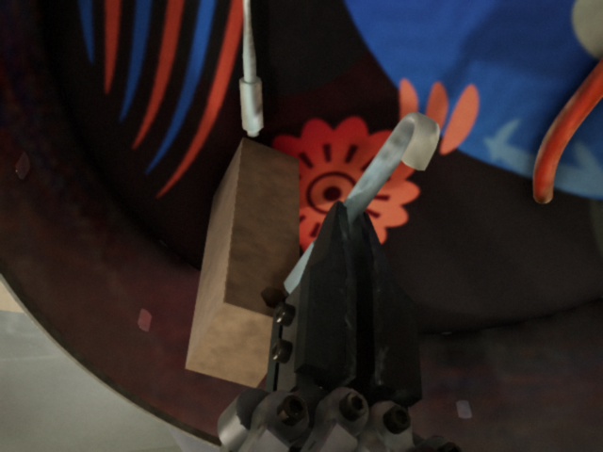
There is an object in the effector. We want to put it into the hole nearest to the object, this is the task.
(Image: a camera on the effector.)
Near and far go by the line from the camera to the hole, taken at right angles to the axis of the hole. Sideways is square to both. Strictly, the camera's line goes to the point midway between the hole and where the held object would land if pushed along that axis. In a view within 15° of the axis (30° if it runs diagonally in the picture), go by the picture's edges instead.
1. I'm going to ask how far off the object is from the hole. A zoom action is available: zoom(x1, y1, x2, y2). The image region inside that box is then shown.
zoom(250, 250, 350, 350)
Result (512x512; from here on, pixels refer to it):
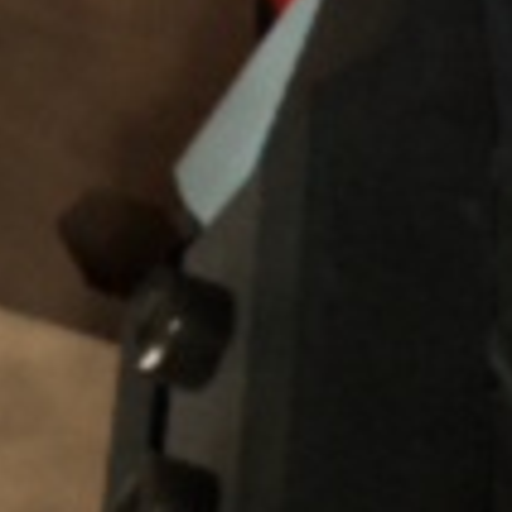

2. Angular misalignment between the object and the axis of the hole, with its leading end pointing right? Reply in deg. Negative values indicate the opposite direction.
-1

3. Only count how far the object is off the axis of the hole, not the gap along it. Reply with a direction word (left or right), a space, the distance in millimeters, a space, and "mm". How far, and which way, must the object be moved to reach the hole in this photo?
left 4 mm

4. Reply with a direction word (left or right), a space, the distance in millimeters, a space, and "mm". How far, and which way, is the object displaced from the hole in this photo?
right 4 mm

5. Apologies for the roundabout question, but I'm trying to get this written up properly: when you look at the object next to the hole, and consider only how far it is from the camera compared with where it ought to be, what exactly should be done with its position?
Move it closer to the camera

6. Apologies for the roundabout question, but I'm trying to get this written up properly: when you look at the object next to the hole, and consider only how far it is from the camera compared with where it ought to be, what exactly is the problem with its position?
It's too far from the camera
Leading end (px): [206, 236]
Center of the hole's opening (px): [127, 247]
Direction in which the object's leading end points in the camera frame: [-0.46, 0.68, 0.57]
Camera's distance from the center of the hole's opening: 19.8 cm

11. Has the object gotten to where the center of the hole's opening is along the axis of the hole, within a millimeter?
Yes
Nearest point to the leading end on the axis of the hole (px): [128, 246]
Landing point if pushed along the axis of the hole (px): [205, 237]
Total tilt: 2°
